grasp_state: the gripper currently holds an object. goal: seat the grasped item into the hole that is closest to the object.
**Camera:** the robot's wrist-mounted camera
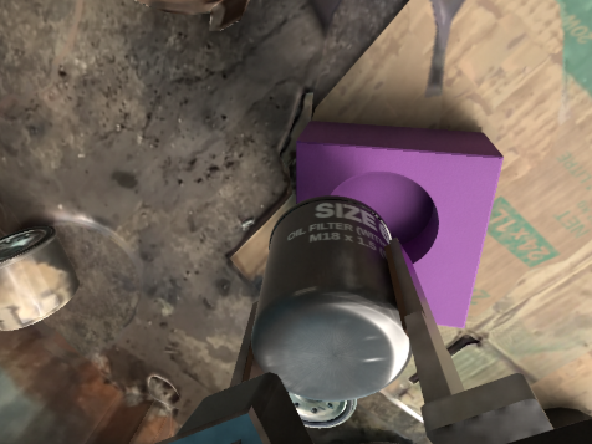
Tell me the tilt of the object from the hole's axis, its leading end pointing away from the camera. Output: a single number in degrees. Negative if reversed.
-2.6
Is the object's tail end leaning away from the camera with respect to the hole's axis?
yes
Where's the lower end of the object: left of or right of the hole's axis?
left
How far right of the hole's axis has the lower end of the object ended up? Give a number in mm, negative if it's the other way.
-26.3
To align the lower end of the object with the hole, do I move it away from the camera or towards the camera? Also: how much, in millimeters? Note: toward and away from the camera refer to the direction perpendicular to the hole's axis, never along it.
4.1 mm towards
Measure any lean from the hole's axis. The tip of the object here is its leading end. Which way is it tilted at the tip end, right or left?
left
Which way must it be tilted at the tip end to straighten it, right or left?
right
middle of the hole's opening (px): (379, 224)
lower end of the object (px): (330, 246)
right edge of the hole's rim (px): (437, 232)
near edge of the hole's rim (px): (387, 171)
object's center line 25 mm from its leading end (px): (331, 277)
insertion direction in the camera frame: [0.15, -0.37, 0.91]
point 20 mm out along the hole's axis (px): (378, 242)
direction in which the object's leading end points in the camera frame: [0.01, -0.43, 0.90]
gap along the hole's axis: 24.2 mm
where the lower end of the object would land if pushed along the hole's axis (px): (335, 223)
